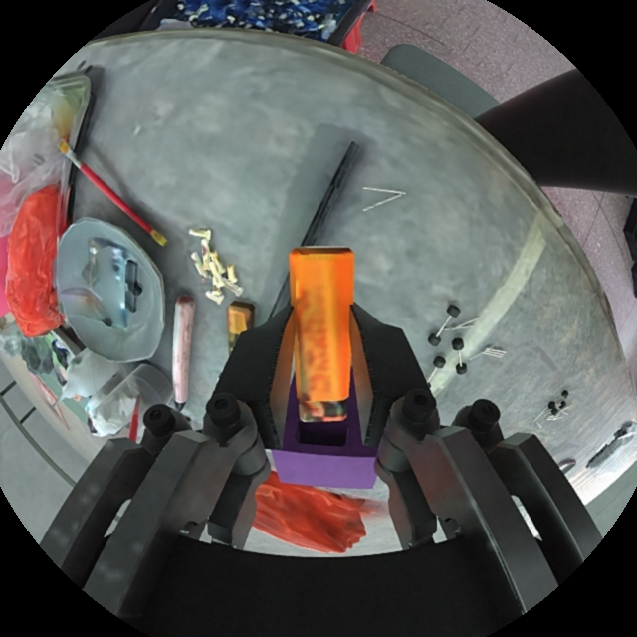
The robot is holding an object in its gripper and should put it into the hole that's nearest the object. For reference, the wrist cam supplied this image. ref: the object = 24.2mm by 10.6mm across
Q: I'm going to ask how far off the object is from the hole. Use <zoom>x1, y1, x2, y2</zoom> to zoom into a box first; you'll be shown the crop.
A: <zoom>180, 210, 490, 520</zoom>
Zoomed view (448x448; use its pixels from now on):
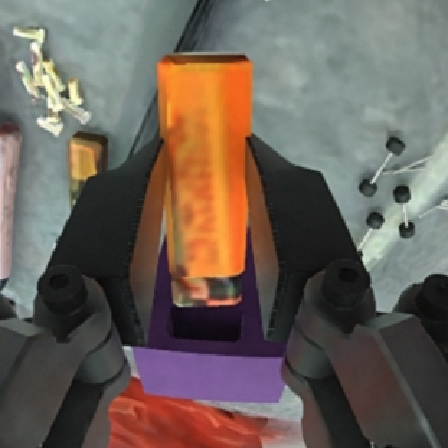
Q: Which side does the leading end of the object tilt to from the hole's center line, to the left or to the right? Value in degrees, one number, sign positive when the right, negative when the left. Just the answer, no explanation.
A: 0.3
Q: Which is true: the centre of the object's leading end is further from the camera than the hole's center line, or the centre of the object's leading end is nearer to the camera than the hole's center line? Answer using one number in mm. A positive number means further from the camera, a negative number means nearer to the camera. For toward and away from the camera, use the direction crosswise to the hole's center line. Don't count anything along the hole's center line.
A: 0.4
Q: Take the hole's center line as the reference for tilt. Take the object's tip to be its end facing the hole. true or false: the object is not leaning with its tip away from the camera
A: true
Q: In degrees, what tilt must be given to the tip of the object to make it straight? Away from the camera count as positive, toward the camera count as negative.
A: +5.7°
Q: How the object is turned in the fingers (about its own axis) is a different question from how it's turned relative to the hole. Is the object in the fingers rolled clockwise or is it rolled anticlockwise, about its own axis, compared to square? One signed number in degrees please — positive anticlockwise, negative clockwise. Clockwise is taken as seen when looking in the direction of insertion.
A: 2.4
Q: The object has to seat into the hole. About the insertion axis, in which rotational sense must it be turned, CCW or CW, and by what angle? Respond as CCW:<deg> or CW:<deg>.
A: CW:7.8
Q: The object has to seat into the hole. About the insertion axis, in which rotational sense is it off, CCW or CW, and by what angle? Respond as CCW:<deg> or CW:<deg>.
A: CCW:7.8
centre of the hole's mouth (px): (204, 324)
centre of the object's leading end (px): (206, 299)
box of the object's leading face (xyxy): [174, 289, 238, 309]
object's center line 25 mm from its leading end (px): (206, 241)
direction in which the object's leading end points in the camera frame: [0.01, 0.94, 0.35]
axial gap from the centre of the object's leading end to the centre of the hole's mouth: 14.3 mm
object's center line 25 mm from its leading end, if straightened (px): (206, 246)
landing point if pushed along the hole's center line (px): (206, 323)
